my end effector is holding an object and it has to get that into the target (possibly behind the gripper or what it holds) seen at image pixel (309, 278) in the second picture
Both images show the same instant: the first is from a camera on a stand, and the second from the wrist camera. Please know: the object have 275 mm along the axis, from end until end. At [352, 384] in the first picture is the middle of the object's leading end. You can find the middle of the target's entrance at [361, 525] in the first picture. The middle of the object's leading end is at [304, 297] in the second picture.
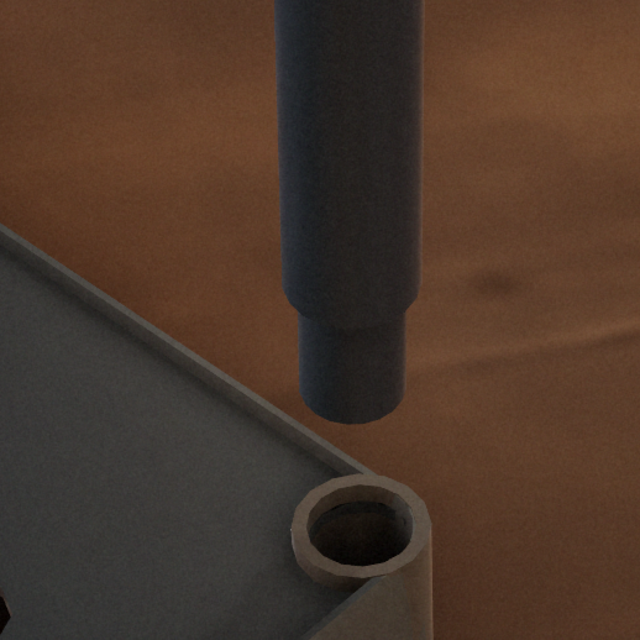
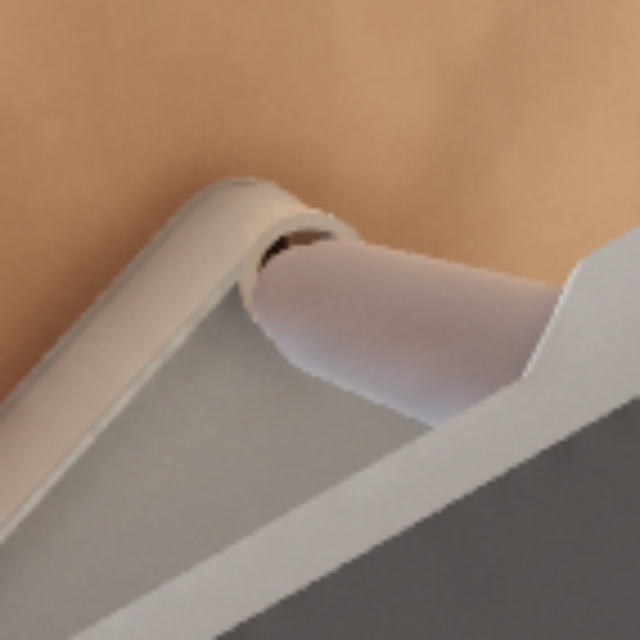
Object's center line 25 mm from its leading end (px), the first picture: [351, 234]
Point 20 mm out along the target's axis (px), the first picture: [357, 409]
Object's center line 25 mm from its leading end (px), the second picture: [349, 311]
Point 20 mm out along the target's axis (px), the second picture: [336, 291]
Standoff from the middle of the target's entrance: 20.2 mm
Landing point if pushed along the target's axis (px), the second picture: [278, 283]
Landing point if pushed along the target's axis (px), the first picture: [356, 501]

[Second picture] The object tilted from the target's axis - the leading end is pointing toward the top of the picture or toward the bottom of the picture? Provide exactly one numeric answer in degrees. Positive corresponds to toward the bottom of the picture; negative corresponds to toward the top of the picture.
+1

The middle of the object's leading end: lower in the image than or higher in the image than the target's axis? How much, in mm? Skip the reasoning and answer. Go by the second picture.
0.6 mm lower

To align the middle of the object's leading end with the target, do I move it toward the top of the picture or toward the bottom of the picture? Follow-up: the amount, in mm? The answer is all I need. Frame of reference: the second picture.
0.6 mm up

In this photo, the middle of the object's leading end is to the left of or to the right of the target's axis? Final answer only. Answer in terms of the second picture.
Left

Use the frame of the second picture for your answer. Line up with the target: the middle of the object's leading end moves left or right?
Right

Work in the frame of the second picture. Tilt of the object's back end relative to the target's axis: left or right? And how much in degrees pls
2 degrees right

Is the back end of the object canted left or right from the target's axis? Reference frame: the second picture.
Right

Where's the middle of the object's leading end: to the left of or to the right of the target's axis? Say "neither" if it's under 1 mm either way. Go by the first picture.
neither
